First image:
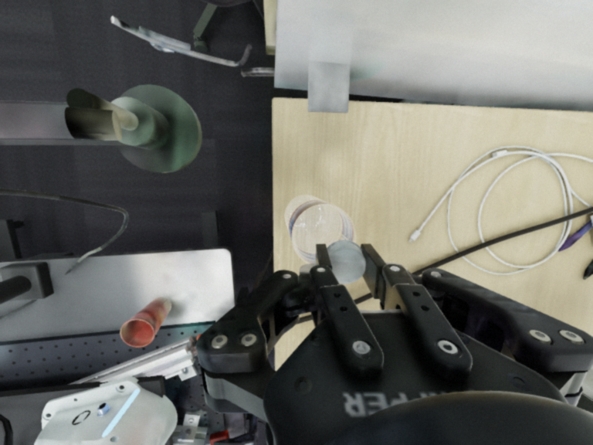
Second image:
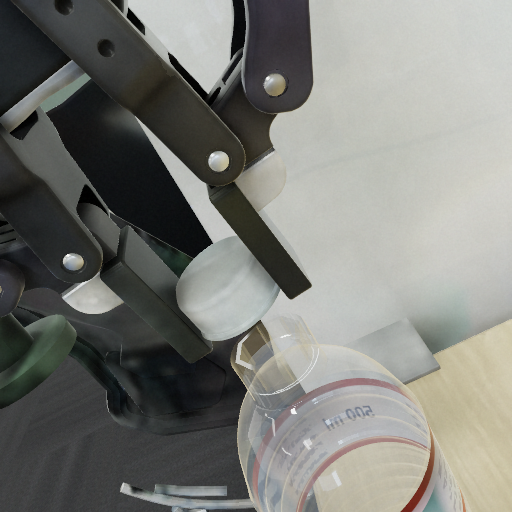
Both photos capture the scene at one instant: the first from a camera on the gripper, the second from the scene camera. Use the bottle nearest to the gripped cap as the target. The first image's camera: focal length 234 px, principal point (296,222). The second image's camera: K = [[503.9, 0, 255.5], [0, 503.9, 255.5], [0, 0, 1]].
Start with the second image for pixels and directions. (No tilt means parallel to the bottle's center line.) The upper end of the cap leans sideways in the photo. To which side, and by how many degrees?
Left, 8°
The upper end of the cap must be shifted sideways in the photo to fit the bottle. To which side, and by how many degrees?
Right, 8°
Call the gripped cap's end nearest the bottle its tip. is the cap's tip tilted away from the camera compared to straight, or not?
yes
